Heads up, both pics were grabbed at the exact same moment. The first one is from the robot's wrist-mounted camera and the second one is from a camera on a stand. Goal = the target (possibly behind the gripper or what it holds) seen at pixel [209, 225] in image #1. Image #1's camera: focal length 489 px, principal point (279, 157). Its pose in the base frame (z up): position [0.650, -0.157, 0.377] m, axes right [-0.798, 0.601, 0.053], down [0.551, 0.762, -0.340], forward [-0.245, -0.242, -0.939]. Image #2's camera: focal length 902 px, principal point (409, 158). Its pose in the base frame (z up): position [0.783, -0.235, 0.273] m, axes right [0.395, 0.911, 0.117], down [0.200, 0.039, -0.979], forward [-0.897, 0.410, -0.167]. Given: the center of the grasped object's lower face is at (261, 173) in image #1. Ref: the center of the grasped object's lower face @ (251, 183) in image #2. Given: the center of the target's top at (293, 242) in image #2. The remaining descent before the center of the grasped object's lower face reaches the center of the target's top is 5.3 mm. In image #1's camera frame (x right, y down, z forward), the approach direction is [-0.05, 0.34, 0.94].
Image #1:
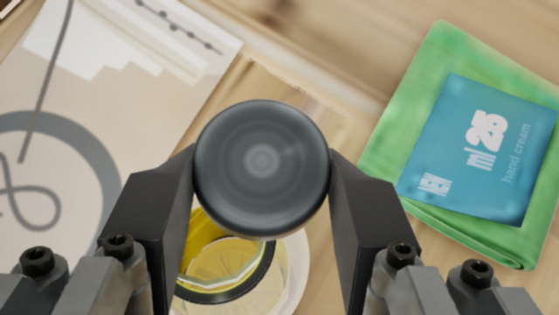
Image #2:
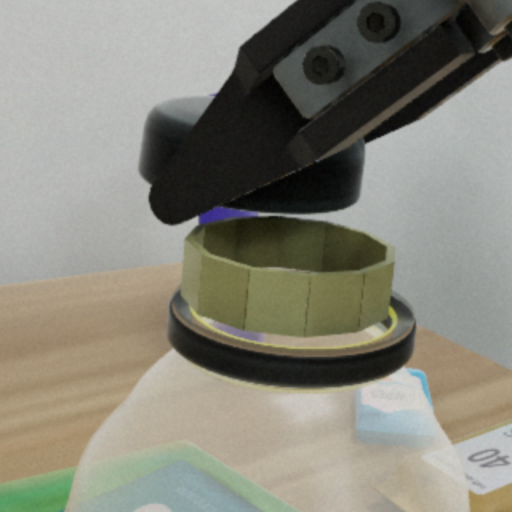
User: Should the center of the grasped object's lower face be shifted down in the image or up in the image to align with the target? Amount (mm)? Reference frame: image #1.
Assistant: down, 15 mm
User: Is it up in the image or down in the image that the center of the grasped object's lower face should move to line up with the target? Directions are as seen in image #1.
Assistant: down
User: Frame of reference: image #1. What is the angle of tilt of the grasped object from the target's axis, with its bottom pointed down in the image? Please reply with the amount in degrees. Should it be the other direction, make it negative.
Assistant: -3
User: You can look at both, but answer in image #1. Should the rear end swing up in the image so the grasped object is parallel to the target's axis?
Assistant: yes
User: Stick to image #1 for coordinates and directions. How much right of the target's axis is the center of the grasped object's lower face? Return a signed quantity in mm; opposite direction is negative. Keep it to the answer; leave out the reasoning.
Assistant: +15
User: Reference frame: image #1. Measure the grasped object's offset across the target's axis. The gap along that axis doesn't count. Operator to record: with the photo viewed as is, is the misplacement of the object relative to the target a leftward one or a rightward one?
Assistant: Rightward
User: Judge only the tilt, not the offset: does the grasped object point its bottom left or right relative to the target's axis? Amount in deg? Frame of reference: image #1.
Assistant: 0 degrees
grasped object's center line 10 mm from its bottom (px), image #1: (261, 164)
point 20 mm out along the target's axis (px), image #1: (203, 209)
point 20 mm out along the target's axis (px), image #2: (305, 125)
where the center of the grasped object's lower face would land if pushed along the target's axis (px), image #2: (248, 210)
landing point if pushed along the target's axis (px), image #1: (261, 178)
